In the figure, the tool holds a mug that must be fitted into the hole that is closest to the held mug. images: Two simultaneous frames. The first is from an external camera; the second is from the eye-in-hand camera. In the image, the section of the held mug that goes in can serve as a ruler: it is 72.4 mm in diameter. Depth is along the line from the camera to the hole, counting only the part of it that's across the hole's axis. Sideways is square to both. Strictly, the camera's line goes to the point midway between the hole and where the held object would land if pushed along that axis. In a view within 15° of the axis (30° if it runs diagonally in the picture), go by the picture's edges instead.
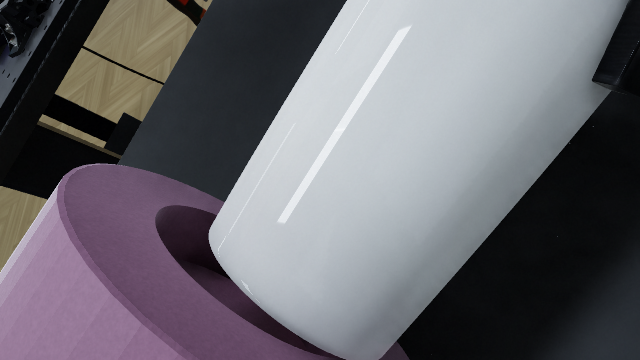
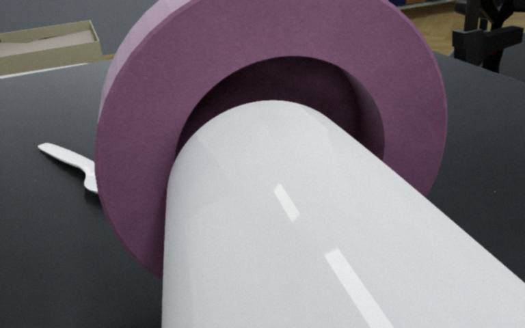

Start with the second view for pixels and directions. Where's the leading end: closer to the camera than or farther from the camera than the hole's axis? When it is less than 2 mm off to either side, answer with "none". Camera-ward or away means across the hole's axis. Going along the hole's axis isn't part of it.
farther

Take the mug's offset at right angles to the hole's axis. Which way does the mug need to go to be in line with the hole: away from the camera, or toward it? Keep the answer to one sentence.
It needs to go toward the camera.

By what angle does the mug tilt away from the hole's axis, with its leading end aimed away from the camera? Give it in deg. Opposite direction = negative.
0
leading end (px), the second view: x=263, y=189
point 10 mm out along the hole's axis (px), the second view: x=292, y=177
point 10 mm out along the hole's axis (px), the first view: x=280, y=247
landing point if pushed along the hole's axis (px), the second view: x=262, y=187
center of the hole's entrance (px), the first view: x=263, y=272
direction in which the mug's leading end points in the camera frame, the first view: [-0.58, 0.81, 0.04]
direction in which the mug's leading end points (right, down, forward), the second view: [-0.22, -0.45, 0.86]

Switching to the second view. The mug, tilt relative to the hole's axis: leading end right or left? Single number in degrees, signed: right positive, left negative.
+1
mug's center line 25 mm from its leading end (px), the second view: x=281, y=228
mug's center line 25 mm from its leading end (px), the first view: x=339, y=226
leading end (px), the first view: x=295, y=287
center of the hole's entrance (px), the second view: x=284, y=164
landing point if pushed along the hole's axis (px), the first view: x=292, y=291

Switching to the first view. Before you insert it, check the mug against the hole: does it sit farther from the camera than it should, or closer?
Farther

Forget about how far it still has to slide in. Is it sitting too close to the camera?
No

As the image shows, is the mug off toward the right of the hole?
Yes

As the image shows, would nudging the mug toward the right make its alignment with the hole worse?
Yes
